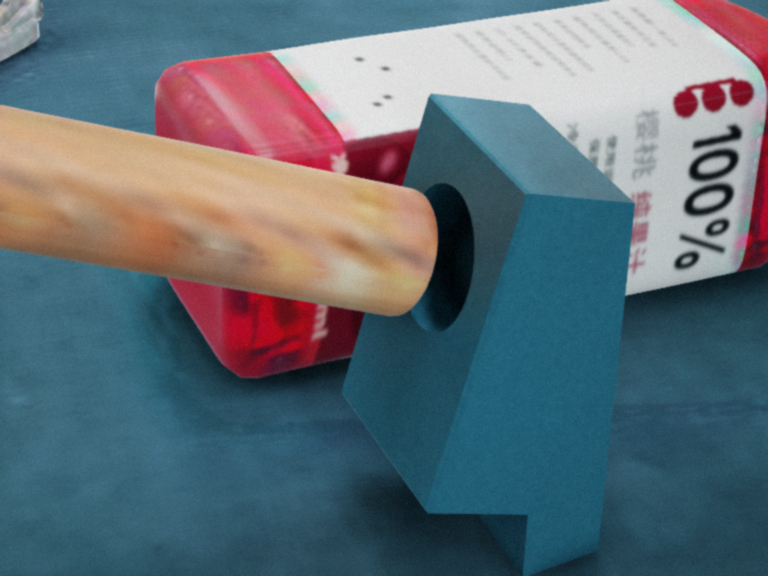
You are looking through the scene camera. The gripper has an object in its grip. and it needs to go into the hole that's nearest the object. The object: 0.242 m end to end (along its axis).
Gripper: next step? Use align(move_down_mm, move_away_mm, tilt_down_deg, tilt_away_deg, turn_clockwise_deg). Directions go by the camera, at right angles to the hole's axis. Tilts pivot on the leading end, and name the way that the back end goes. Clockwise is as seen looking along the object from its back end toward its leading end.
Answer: align(0.4, -9.1, 6, 3, 0)
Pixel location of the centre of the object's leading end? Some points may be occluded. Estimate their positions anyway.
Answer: [405, 254]
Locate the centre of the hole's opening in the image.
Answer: [436, 258]
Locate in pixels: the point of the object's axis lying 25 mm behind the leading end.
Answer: [296, 233]
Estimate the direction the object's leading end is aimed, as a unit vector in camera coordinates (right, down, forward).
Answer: [0.85, 0.15, 0.50]
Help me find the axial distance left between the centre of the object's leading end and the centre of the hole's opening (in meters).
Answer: 0.0022
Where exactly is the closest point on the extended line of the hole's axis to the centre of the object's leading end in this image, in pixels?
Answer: [427, 257]
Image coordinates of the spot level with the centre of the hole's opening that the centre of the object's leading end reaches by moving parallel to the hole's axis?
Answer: [415, 254]
